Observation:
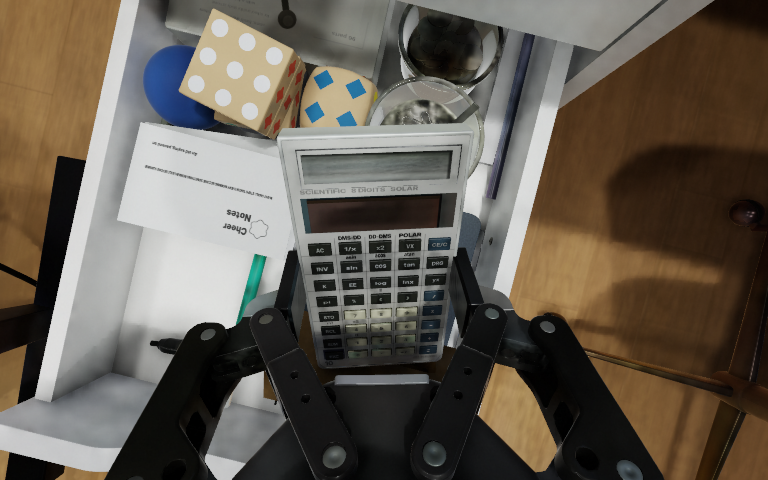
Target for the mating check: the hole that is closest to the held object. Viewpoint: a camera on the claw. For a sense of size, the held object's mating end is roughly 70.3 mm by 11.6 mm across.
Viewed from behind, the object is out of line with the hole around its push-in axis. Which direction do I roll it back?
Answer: Clockwise
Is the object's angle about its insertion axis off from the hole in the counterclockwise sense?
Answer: Yes.
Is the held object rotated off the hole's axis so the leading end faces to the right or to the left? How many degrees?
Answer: right, 11.4 degrees
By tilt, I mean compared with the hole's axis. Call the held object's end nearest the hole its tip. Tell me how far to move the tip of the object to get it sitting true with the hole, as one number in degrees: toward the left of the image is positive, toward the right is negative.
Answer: 11.4°
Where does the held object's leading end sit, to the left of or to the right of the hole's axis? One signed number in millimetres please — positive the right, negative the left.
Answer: 3
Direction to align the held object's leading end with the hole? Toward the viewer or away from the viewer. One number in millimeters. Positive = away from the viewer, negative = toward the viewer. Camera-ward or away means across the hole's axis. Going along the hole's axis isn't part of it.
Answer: 11
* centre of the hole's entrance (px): [377, 349]
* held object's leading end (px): [380, 357]
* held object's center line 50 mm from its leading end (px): [378, 296]
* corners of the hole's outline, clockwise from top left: [322, 325], [436, 353], [435, 374], [315, 344]
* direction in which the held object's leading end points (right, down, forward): [0.01, 0.81, 0.59]
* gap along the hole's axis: 7 mm
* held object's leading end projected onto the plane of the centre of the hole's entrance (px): [377, 365]
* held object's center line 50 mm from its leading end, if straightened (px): [398, 298]
